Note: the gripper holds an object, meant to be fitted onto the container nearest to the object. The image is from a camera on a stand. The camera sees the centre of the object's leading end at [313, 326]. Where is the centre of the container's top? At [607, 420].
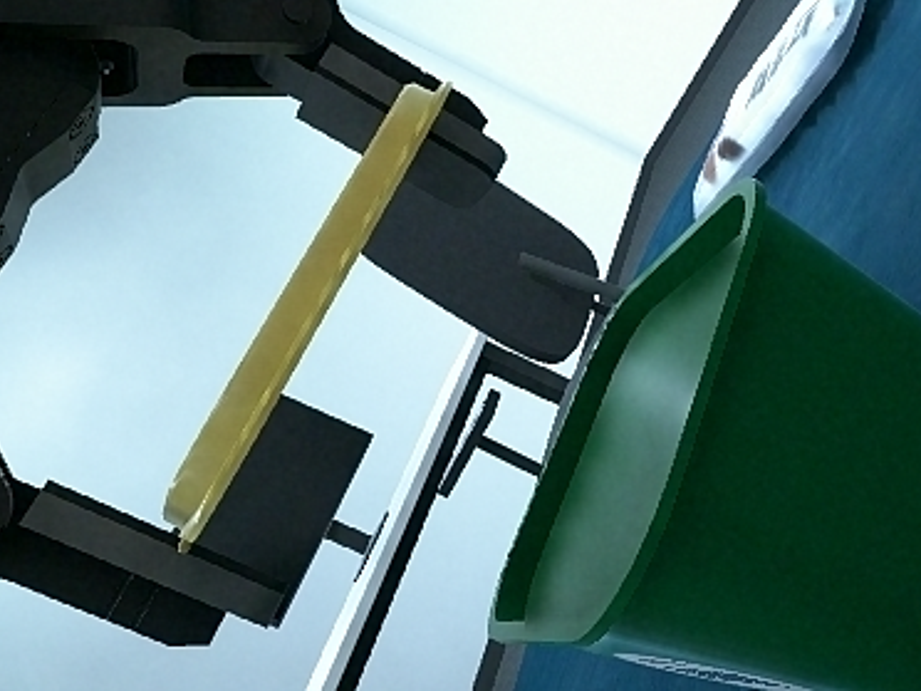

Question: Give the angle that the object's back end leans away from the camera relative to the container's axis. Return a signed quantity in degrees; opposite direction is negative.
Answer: -7
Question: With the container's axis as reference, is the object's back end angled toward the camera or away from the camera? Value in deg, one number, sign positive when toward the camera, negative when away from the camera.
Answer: 7
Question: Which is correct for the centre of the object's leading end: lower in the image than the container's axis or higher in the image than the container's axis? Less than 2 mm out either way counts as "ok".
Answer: lower
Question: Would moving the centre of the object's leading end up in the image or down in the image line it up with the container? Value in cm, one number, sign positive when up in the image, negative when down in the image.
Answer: 0.6
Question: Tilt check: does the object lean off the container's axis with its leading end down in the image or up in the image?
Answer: down
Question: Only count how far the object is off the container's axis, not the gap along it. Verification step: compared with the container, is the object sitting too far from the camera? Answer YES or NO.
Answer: YES
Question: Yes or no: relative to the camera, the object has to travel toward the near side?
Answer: Yes
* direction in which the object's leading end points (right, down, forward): [0.84, 0.49, 0.23]
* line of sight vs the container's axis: 79 deg
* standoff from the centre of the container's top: 5.2 cm
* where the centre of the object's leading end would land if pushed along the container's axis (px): [585, 449]
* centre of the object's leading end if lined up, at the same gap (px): [325, 290]
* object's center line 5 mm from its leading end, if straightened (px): [285, 314]
